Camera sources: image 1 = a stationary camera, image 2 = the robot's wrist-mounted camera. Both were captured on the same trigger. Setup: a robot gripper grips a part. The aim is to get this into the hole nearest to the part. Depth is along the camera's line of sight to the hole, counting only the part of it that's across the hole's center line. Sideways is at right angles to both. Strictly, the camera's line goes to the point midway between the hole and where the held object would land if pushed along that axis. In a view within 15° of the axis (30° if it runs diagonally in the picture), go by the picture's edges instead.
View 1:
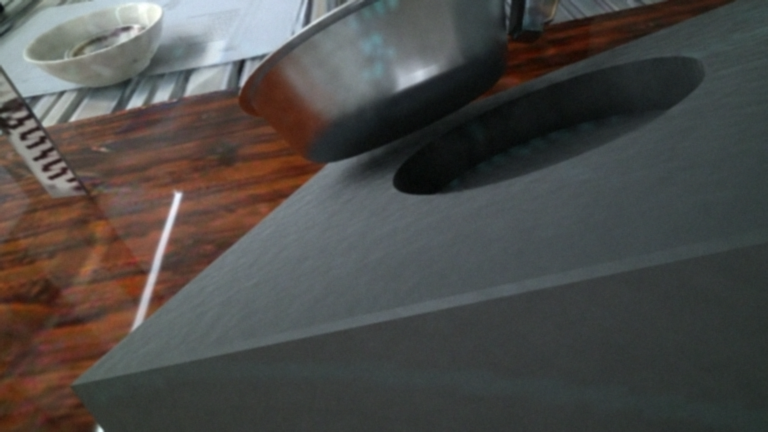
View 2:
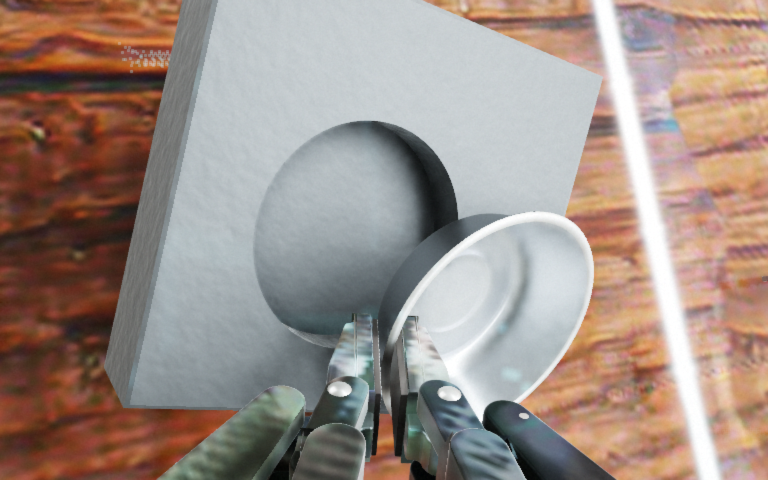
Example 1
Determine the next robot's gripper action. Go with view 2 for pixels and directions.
Tilt the part's rear end 13° up in the image and 9° closer to the camera, pivoting on its leading end. Move the part 4.4 mm up in the image and 32.9 mm closer to the camera. Then guide it straight in.
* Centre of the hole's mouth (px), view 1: (531, 121)
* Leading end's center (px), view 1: (408, 124)
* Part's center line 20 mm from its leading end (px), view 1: (377, 55)
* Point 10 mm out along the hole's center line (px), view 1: (516, 79)
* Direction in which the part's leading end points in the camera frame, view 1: [0.41, 0.91, 0.02]
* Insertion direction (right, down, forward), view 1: [0.41, 0.87, 0.28]
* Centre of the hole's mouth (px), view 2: (364, 238)
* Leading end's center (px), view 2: (452, 293)
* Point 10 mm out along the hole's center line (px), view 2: (381, 245)
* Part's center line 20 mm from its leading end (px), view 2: (492, 329)
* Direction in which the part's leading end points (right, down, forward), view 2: [-0.51, -0.46, 0.72]
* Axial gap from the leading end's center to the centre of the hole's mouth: 7.6 mm
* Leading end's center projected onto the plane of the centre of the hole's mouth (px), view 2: (438, 287)
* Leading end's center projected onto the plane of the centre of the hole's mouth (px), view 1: (420, 150)

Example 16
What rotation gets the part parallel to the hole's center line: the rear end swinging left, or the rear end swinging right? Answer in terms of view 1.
Right

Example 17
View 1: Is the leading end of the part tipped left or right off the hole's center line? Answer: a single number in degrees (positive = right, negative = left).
2
